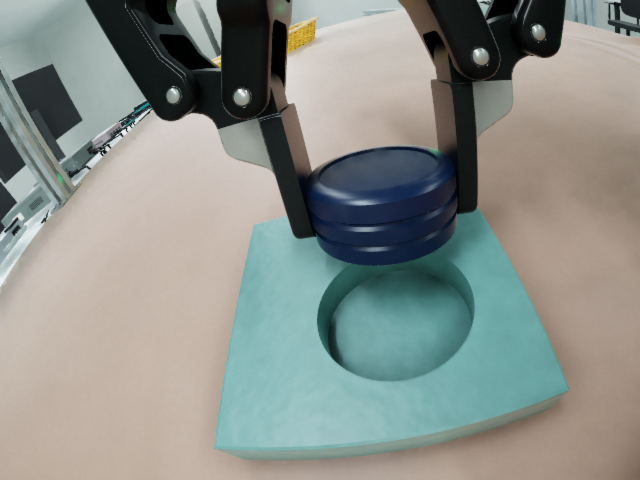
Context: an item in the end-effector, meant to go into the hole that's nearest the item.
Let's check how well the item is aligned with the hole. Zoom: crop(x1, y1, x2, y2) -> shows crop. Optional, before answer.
crop(220, 100, 600, 480)
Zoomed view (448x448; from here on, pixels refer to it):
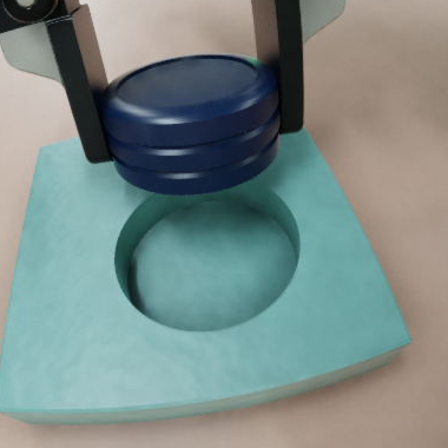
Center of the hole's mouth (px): (205, 242)
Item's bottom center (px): (195, 146)
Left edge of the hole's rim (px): (114, 259)
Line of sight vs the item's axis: 60°
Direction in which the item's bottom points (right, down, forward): [0.22, 0.84, 0.50]
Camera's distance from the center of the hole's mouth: 9.3 cm
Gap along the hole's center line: 10 mm
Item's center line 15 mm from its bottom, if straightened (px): (185, 100)
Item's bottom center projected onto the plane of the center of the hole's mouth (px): (201, 173)
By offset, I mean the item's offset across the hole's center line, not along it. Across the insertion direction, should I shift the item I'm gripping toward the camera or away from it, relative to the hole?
I should shift it toward the camera.
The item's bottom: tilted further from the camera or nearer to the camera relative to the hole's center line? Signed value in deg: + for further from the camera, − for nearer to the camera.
-11
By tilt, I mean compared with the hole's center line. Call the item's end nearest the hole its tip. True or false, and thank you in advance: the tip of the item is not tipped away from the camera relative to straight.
True
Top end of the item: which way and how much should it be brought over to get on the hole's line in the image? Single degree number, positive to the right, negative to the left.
-4°
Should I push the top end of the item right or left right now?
Left
